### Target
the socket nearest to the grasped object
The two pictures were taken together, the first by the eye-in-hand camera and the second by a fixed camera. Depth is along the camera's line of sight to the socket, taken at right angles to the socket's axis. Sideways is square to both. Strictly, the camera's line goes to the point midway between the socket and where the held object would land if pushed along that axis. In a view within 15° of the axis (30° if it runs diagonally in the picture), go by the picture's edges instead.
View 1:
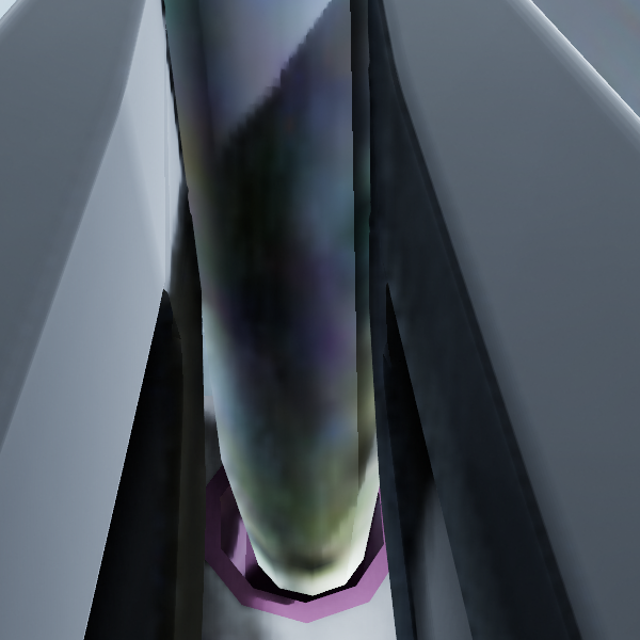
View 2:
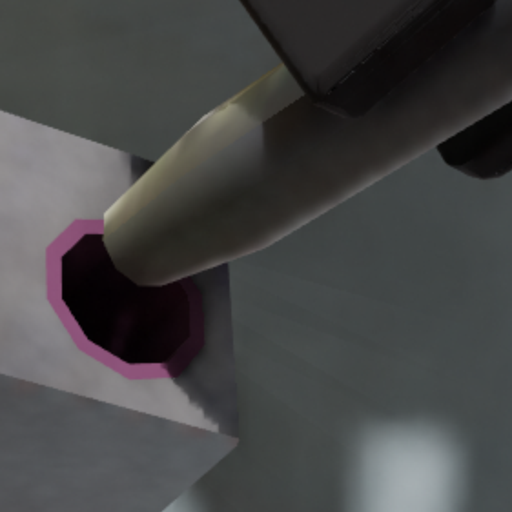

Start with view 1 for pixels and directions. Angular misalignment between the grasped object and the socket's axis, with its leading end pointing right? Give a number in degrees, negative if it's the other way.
6
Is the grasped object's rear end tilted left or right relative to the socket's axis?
left
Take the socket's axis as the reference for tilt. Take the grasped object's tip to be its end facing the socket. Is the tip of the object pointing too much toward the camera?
Yes
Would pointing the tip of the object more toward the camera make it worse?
Yes
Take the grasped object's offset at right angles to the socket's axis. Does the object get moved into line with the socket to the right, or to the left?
left
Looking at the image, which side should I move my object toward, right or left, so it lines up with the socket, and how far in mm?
Left, 0.7 mm
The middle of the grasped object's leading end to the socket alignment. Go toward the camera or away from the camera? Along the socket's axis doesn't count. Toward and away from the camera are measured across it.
away
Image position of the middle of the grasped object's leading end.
[310, 545]
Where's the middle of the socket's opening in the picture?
[301, 519]
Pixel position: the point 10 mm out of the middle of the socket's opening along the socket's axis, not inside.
[310, 439]
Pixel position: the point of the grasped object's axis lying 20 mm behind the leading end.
[295, 311]
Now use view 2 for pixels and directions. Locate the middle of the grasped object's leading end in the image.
[141, 242]
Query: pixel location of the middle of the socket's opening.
[126, 298]
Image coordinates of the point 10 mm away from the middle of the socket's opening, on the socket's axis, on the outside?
[201, 220]
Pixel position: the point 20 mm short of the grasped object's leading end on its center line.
[323, 124]
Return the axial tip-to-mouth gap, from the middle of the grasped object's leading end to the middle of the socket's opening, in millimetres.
2.6
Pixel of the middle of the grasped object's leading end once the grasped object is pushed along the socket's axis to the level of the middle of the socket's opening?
[122, 262]
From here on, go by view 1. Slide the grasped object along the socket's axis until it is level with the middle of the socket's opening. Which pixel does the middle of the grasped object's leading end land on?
[307, 564]
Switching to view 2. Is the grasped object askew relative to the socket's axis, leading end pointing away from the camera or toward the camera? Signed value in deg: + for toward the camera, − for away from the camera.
-5
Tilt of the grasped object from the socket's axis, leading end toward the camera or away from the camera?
away
